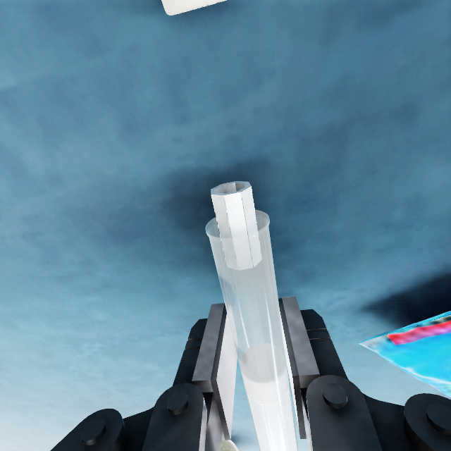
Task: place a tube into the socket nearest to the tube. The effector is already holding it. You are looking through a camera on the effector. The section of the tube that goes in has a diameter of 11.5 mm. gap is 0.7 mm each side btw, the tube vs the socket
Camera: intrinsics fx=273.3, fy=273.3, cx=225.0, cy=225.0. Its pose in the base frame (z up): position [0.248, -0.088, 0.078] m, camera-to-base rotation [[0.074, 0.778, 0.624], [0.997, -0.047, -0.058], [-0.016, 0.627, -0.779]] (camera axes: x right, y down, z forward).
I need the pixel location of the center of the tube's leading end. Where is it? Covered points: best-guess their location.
(230, 187)

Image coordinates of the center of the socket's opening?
(203, 6)

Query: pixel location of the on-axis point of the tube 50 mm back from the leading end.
(254, 318)

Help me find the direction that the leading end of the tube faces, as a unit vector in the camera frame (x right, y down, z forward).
[-0.18, -0.89, -0.41]

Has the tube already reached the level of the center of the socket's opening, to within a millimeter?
no

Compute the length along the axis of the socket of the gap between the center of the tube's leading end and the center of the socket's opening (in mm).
41 mm

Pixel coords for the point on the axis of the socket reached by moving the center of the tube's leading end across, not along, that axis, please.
(240, 185)

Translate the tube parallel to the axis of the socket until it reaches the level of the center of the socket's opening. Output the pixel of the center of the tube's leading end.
(187, 10)

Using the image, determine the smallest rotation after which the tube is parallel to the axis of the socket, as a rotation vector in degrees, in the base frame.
[-2, 14, 1]

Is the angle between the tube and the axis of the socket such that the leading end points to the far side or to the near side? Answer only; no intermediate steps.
far side

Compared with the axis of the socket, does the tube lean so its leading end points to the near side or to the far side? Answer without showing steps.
far side

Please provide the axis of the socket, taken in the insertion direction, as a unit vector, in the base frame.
[-0.99, -0.14, 0.00]

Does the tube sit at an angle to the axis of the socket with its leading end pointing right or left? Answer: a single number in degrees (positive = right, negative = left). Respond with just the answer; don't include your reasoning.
3

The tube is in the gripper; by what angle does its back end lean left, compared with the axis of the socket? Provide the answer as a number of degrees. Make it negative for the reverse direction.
3

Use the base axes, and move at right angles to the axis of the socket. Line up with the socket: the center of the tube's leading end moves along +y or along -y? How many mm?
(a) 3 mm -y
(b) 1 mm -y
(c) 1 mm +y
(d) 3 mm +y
d
